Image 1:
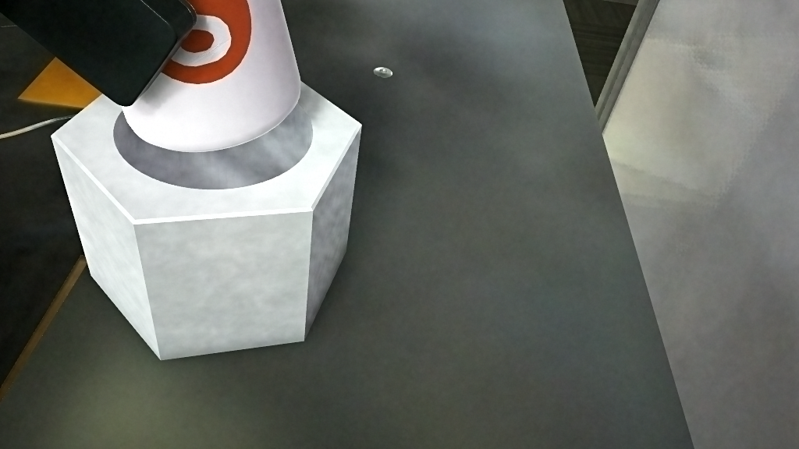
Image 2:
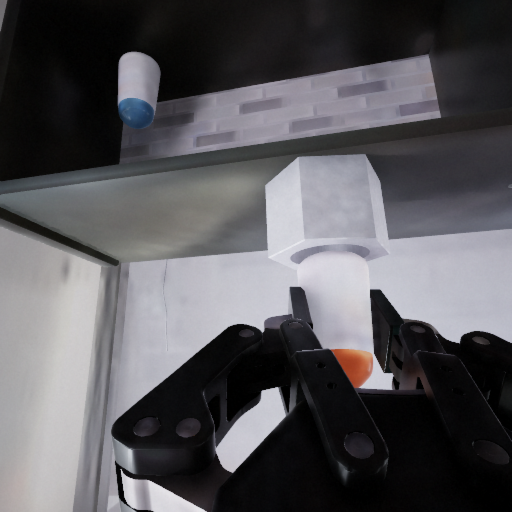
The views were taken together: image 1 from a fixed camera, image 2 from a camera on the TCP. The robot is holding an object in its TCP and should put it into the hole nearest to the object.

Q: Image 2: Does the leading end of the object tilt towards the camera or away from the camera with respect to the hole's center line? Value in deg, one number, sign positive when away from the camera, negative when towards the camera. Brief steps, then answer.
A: If it were straight, the object would be seen about 76° from end-on
It's seen about 64° from end-on
Its tail end leans 76 - 64 = 12° towards the camera, so its leading end points away from the camera
Answer: +12

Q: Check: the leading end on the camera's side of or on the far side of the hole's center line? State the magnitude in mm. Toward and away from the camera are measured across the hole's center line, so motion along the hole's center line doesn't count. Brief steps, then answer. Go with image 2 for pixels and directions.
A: Image 2: leading end at [331, 264], hole at [329, 256]
Image 1: leading end at [218, 108], hole at [216, 127]
Let g be the gap along the axis, d the offset away from image 2's camera, and s the offset to the right in image 2
s ≈ 0.8 mm
In image 2 it looks 4.3 mm out along the axis: 0.96 g + 0.27 d = 4.3
In image 1 it looks 0.6 mm across the axis (right is positive): 0.96 d + 0.29 s = 0.6
Solving: g = 4.4 mm, d = 0.4 mm
Answer: 0.4 mm to the far side

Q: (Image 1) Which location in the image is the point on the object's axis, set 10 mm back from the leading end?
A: [205, 63]

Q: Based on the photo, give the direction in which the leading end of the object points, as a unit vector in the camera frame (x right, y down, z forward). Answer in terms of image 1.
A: [0.06, 0.73, 0.68]

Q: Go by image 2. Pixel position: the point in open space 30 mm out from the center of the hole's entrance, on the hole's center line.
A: [334, 315]

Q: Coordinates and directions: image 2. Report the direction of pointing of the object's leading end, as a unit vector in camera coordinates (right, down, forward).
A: [0.03, -0.89, 0.46]

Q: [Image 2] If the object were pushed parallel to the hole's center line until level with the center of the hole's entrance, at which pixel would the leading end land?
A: [330, 256]

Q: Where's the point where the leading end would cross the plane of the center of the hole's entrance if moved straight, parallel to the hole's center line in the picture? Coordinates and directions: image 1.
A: [219, 125]
